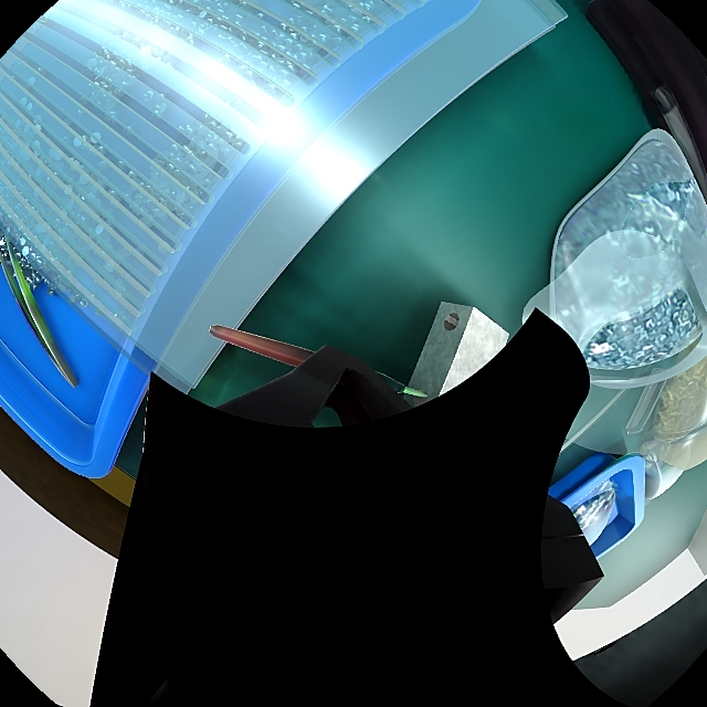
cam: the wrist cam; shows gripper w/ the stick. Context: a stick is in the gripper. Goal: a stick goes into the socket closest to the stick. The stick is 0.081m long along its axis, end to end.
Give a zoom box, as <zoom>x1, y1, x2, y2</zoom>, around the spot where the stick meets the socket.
<zoom>370, 350, 490, 470</zoom>
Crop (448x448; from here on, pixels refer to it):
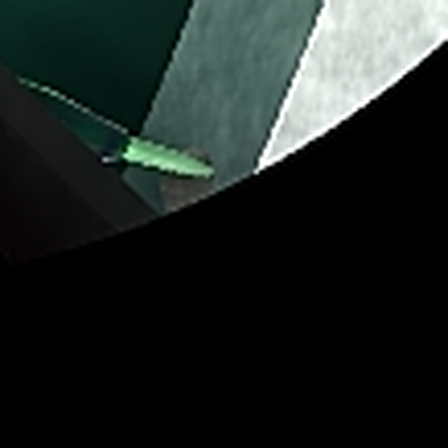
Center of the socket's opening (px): (186, 183)
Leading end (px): (208, 171)
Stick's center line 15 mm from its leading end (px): (103, 140)
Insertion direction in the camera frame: [0.79, 0.29, 0.54]
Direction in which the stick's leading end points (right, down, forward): [0.81, 0.28, 0.51]
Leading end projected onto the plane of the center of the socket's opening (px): (223, 176)
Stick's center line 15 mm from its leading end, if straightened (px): (109, 138)

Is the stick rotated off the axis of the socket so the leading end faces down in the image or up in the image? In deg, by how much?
Up, 1 degree

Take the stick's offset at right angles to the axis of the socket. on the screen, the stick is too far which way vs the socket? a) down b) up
b

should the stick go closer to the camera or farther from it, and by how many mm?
farther from the camera, 5 mm

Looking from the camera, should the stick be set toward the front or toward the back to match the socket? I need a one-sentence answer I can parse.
It should be set toward the back.

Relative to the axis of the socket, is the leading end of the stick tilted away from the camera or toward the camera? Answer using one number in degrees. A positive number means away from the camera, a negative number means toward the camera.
-3
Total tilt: 3 degrees
